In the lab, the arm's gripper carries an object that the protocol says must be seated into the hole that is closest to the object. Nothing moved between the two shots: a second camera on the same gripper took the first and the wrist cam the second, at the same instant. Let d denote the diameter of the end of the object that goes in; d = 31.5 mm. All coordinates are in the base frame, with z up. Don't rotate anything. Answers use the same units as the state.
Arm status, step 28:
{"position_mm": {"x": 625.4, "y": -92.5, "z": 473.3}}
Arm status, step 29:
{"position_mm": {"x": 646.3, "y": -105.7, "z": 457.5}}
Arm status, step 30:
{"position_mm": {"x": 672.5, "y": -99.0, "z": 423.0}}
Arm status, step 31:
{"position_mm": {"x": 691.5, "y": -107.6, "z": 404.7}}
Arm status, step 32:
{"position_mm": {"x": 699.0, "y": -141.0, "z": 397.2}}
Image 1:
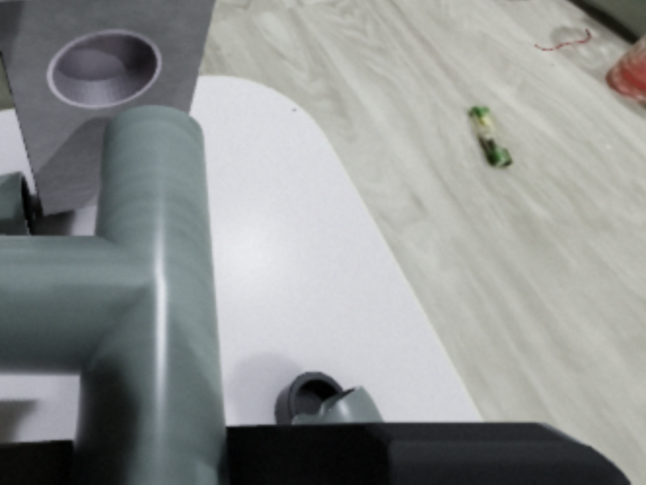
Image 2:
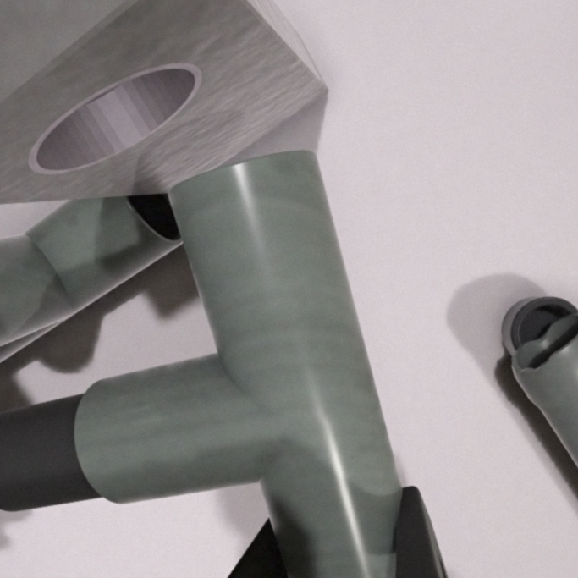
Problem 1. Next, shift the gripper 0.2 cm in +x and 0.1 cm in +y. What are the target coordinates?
{"x": 701.0, "y": -140.0, "z": 397.2}

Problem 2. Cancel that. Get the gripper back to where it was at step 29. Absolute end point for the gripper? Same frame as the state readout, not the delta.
{"x": 646.3, "y": -105.7, "z": 457.5}
